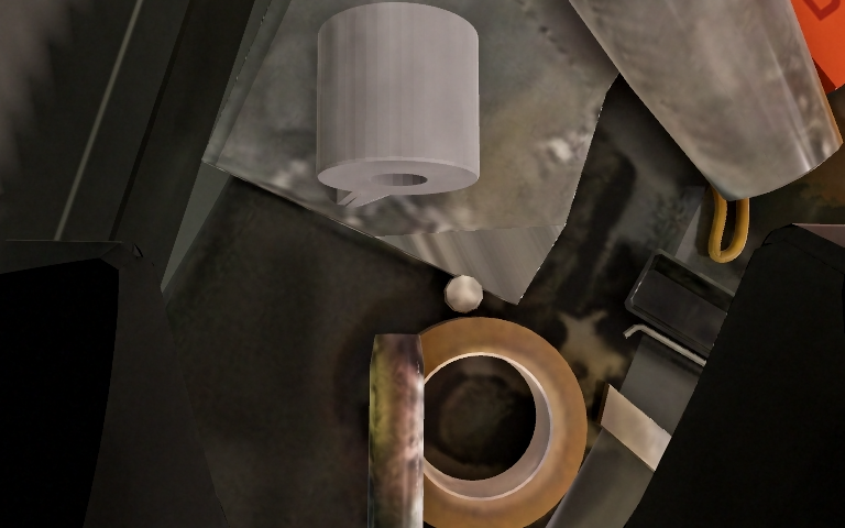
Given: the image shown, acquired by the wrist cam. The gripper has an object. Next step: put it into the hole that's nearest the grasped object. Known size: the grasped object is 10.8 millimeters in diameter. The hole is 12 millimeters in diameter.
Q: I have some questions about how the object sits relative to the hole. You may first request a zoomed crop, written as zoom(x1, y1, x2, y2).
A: zoom(230, 78, 680, 528)
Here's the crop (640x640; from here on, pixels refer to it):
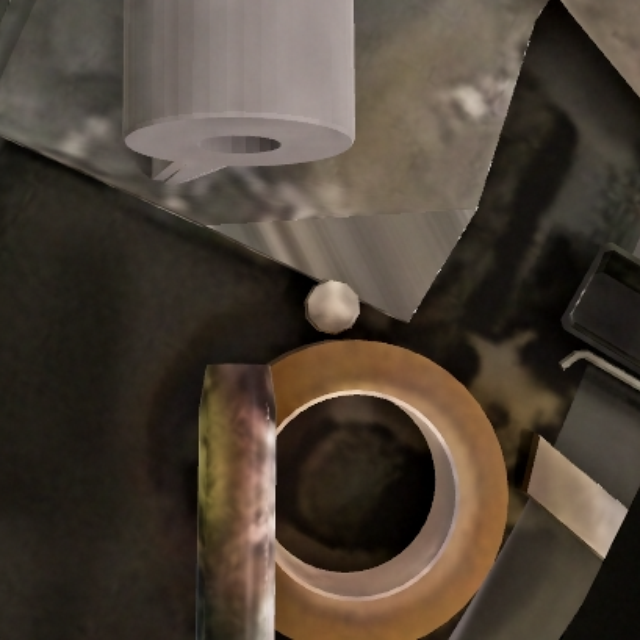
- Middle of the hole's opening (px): [239, 144]
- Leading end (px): [238, 365]
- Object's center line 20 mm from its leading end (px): [236, 511]
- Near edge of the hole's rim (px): [239, 135]
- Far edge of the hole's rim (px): [239, 153]
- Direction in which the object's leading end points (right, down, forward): [0.01, -0.99, 0.17]
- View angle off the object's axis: 87.2 degrees
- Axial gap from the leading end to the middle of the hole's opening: 0.0311 m
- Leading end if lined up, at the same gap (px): [238, 366]
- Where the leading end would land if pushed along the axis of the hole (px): [238, 148]
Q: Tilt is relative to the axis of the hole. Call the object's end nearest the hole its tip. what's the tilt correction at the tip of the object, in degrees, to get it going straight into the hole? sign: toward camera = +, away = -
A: +5.2°
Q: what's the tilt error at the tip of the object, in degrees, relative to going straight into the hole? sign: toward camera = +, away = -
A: -5.2°
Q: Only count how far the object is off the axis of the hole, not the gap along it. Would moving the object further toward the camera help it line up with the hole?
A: Yes
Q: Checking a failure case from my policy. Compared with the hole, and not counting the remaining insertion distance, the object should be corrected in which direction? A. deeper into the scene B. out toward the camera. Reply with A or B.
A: B
